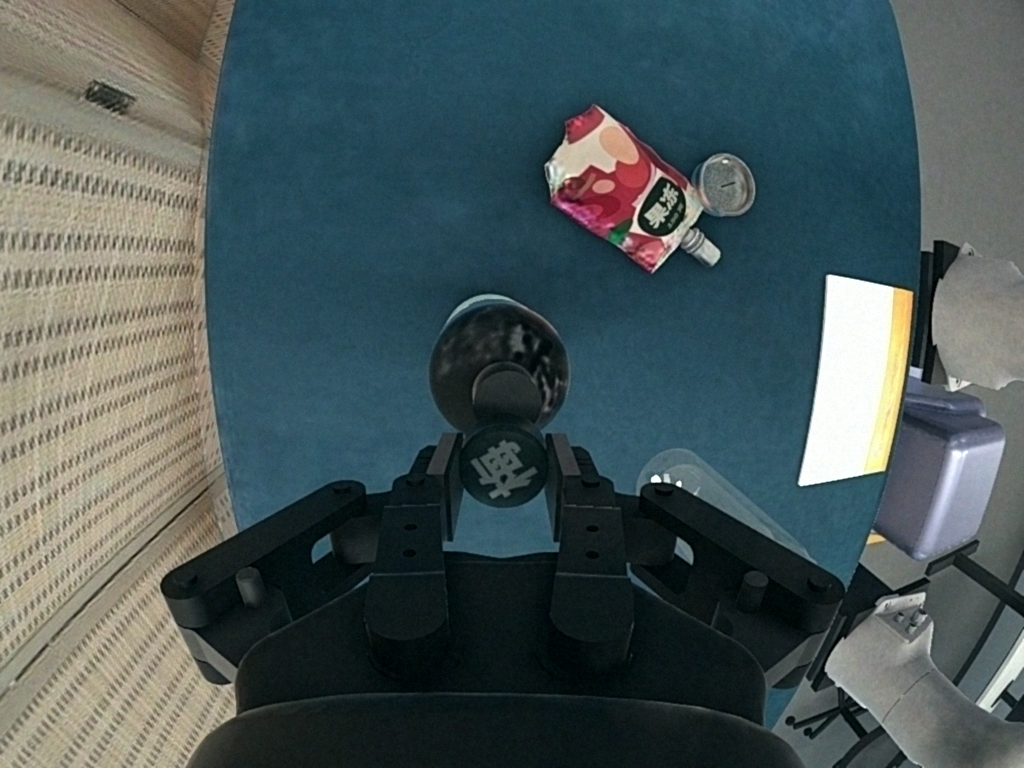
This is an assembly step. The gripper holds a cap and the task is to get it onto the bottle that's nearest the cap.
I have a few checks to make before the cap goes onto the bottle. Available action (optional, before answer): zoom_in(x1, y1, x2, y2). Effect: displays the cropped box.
zoom_in(370, 290, 620, 540)
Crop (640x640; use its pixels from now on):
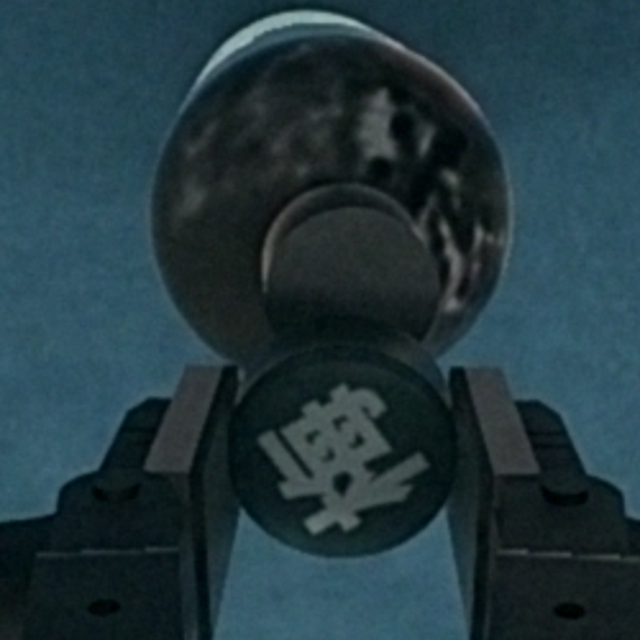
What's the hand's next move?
Swing the cap's back end 4.8° right, pivoting on its leading end. Shift the cap 4.8 mm right and 15.8 mm towards the camera. Then slide it straight on.
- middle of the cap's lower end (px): x=343, y=416
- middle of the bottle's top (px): x=351, y=294
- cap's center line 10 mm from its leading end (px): x=342, y=445
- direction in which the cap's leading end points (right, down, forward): [0.00, -0.25, 0.97]
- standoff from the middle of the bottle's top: 3.3 mm
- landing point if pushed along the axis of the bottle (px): x=341, y=407
